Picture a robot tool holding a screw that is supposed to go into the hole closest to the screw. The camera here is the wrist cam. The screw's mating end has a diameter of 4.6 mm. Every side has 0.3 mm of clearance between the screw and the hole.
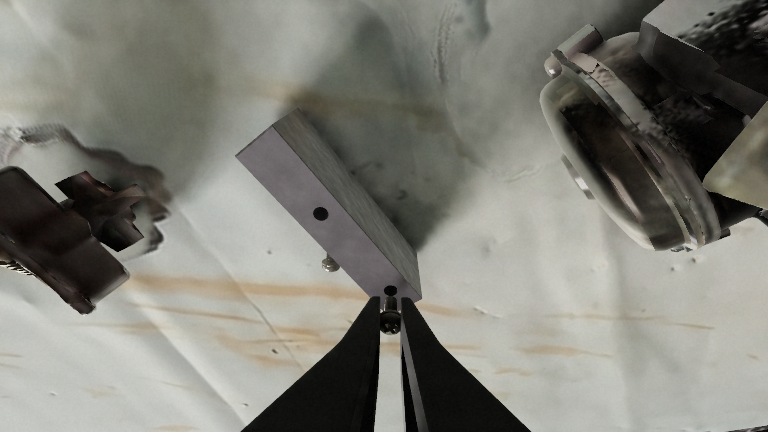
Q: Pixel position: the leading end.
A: [390, 300]
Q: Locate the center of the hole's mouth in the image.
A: [390, 290]
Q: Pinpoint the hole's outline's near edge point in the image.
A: [390, 285]
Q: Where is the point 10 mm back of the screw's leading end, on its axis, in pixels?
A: [390, 319]
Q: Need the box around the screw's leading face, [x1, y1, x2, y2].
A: [384, 295, 397, 305]
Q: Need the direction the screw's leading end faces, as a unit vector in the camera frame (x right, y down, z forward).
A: [0.03, -0.43, 0.90]
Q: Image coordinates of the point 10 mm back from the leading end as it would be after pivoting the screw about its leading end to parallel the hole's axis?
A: [390, 319]
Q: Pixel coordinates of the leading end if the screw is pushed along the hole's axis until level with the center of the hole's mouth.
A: [390, 294]
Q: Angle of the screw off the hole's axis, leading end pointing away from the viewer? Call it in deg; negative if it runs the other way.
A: 2
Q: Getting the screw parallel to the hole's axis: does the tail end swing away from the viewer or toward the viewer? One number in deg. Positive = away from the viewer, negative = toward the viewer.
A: 2
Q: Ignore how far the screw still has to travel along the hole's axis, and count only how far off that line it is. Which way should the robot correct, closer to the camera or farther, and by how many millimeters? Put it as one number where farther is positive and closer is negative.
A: -2 mm
